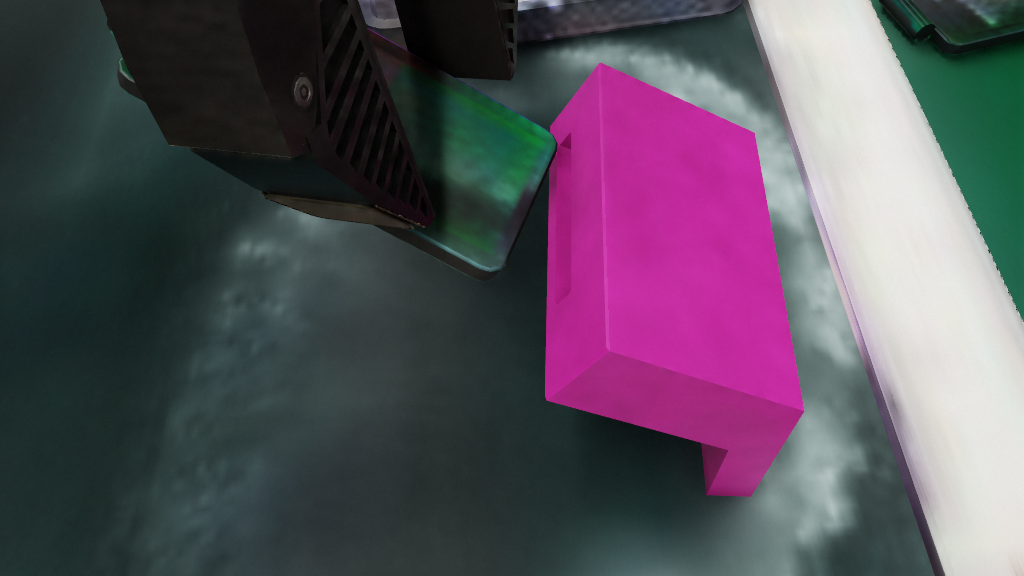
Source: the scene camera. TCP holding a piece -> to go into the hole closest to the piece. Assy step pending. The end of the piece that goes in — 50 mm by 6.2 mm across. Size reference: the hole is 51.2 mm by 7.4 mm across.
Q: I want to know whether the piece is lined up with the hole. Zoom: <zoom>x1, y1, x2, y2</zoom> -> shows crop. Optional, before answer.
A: <zoom>310, 70, 660, 420</zoom>
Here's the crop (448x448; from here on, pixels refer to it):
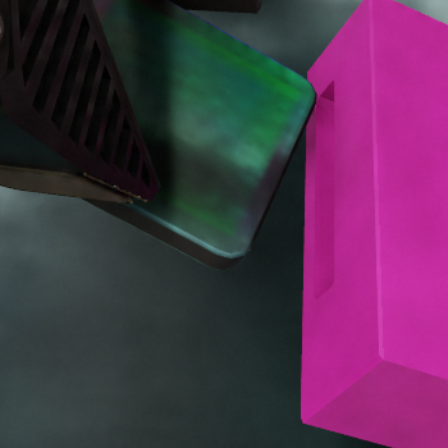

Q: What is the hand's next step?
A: Swing the piece's tail end 9° down in the image and 15° closer to the camera, pivoting on its leading end. Turn it 3° counterclockwise, as seen from its tail end. Shift the piece 1.9 mm up in the image and 0.6 mm farther from the camera. Then slide it straight in.

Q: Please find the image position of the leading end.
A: [280, 178]

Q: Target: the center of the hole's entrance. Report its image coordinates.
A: [324, 184]

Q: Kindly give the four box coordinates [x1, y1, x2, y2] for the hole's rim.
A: [313, 78, 334, 303]

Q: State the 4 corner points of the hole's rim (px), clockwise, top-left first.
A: [334, 78], [334, 283], [313, 303], [316, 100]

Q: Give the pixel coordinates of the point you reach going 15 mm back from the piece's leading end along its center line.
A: [211, 140]

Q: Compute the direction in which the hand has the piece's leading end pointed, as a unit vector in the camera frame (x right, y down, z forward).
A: [0.87, 0.47, 0.12]

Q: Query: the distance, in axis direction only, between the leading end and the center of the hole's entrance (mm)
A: 9.1

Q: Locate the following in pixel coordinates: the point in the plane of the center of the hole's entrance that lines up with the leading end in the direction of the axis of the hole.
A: [322, 193]

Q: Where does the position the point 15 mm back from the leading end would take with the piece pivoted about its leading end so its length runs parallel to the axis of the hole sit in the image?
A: [209, 152]
